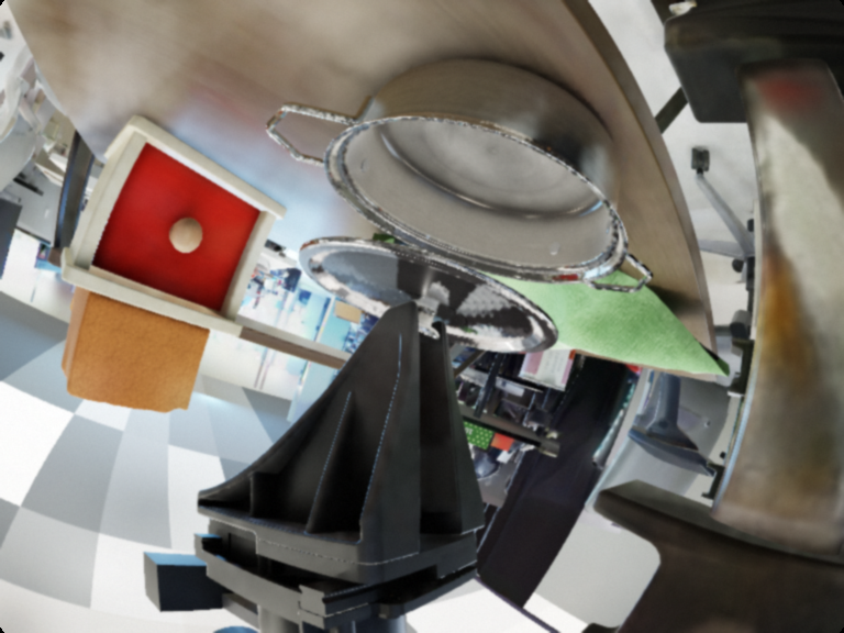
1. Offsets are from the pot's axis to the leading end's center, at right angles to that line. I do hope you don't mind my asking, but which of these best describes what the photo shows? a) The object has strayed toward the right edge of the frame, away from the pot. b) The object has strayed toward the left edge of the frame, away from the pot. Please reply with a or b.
b
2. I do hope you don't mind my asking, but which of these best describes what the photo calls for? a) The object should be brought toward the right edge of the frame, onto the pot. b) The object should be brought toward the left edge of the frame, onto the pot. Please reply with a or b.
a
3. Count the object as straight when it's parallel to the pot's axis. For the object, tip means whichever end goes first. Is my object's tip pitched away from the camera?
Yes.
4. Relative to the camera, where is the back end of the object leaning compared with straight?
Toward the camera
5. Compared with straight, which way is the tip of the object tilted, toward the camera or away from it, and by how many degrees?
Away from the camera, 6°
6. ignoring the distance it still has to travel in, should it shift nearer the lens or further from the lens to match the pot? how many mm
nearer the lens, 23.7 mm
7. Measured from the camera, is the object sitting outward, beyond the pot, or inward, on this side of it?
Outward
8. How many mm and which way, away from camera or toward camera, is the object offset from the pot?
23.7 mm away from the camera.
